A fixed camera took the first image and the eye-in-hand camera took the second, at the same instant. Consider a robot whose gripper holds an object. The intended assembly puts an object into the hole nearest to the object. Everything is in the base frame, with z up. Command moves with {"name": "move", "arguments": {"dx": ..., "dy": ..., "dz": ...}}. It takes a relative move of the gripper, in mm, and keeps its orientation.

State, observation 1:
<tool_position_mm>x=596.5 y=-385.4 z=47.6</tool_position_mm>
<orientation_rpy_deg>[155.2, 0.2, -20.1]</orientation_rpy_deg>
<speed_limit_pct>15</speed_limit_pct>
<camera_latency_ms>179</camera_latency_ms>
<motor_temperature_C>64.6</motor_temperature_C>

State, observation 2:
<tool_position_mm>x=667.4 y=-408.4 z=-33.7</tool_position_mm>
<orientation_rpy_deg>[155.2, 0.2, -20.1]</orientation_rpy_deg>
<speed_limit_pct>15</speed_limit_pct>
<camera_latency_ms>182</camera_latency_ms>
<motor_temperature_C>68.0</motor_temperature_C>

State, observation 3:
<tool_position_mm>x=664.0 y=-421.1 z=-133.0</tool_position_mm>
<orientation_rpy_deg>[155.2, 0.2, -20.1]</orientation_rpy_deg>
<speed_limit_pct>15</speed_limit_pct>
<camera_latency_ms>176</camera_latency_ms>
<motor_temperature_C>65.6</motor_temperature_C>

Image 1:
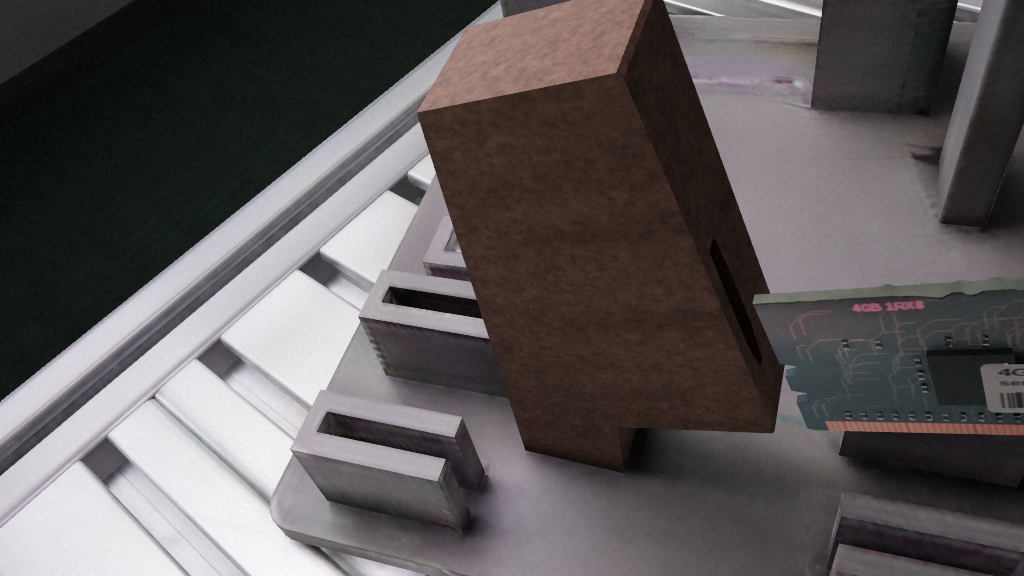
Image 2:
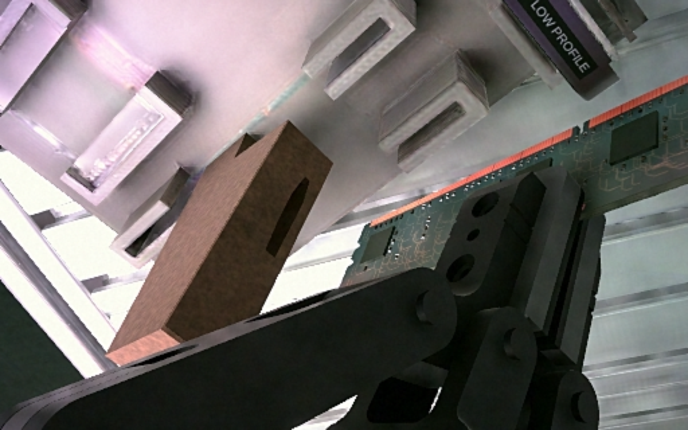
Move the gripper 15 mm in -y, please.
{"name": "move", "arguments": {"dx": 0.0, "dy": -15.0, "dz": 0.0}}
